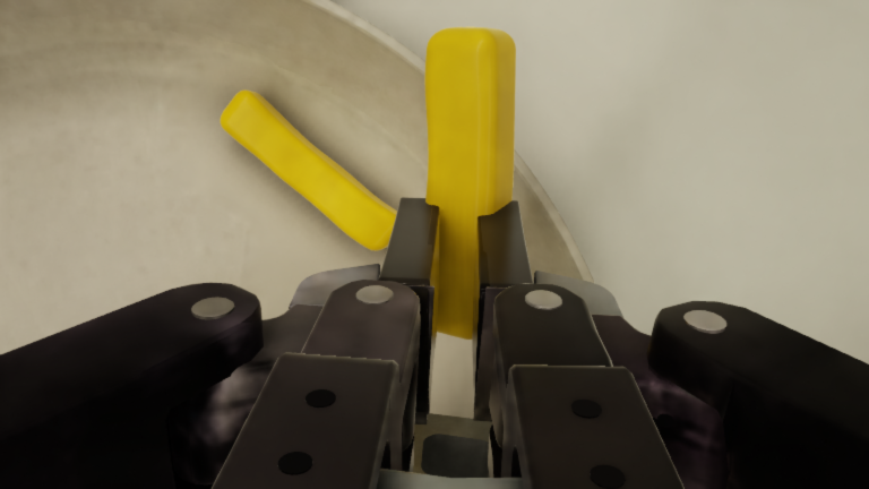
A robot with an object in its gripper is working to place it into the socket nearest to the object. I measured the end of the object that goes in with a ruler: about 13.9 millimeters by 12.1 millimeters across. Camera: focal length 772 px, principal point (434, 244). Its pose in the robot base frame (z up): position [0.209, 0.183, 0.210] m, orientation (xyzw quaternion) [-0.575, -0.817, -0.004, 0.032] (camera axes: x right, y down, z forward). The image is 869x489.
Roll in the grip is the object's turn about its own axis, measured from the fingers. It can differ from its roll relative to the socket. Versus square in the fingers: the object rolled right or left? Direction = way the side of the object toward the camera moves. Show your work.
Across its leading end, its midline runs from (433, 324) to (490, 338)
Square in the fingers, that would run from (429, 330) to (492, 332)
So it's rolled about 25° left
Answer: left
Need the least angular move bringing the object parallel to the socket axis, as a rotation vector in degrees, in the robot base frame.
[-4, 6, -5]
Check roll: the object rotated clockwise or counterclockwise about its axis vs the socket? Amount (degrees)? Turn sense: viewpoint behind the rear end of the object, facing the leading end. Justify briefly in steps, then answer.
Across its leading end, its midline runs from (433, 324) to (490, 338)
Matched to the socket, that would run from (429, 330) to (492, 332)
So it's rolled about 26° clockwise
Answer: clockwise, 26°
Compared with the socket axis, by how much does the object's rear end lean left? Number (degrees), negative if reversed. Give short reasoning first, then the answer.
Leading end at (461, 331)
50 mm back along its center line: (471, 52)
If it were straight, that would be at (507, 59)
The difference has a component of 37.6 px left
At about 6.22 px/mm, that's 37.6 / 6.22 = 6.0 mm
Its rear end leans asin(6.0 / 50) = 7° that way, so its leading end points right
Answer: 7
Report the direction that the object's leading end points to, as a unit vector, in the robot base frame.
[0.89, 0.31, -0.34]
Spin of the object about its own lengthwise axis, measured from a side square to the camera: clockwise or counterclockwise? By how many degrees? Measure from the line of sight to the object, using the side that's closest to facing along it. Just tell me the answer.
clockwise, 24°
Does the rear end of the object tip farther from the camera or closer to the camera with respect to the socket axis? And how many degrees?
farther, 6°
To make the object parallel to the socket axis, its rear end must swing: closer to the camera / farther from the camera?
closer
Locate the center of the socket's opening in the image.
(458, 457)
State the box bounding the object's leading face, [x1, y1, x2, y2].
[424, 317, 497, 346]
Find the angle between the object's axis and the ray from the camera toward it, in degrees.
66°
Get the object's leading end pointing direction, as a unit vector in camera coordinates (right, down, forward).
[-0.02, 0.95, 0.31]
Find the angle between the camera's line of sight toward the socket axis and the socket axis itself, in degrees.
51°
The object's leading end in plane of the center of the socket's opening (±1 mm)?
no
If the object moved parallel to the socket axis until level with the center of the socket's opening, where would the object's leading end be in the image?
(440, 454)
